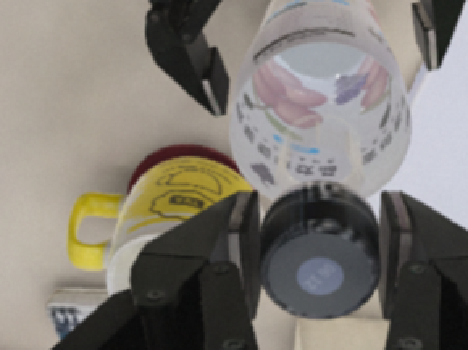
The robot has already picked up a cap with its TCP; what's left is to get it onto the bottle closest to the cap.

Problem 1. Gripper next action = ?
Shift the cap 5.1 mm to the near side. Then guide it straight on.
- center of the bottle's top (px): [319, 183]
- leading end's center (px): [319, 231]
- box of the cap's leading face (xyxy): [261, 179, 378, 277]
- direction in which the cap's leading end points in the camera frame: [-0.03, -0.49, 0.87]
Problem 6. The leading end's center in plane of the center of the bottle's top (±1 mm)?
no
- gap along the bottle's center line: 17.5 mm
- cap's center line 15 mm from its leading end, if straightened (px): [320, 264]
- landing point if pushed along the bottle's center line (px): [319, 198]
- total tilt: 1.0 degrees
